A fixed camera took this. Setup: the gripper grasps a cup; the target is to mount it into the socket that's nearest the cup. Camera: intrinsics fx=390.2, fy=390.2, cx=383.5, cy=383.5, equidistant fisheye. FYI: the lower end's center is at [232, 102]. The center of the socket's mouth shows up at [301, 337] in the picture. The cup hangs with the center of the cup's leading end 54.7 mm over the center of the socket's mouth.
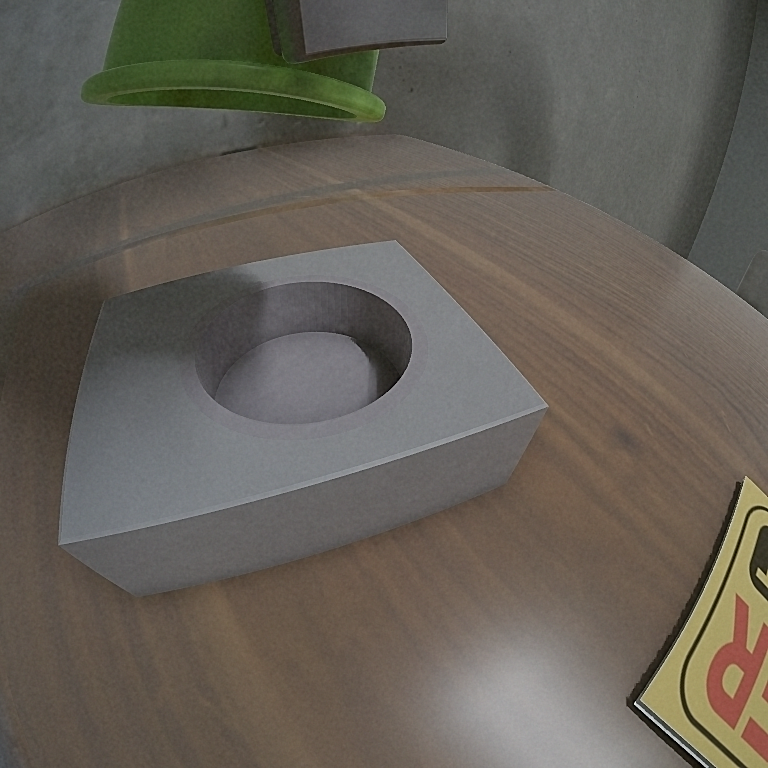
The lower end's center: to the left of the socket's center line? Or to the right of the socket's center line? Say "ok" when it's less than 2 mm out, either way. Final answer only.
left
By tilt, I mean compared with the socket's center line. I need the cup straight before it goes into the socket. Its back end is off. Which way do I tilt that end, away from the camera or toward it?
Toward the camera.
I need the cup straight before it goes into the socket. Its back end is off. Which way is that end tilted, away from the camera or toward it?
Away from the camera.
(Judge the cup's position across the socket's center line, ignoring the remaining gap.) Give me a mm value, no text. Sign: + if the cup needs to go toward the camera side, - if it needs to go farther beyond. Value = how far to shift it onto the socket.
-3.2
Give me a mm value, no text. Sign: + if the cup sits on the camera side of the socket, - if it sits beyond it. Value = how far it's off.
3.2
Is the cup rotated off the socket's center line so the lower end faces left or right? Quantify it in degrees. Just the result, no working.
12 degrees left
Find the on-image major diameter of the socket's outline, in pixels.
218
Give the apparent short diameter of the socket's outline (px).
141
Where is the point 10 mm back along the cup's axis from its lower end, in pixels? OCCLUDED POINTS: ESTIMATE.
[243, 47]
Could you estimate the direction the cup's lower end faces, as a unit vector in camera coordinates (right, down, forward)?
[-0.22, 0.81, 0.55]
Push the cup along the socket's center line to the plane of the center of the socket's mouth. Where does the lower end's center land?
[264, 352]
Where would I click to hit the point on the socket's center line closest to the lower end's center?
[287, 96]
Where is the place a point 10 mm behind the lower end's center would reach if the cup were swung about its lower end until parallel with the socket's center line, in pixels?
[230, 46]
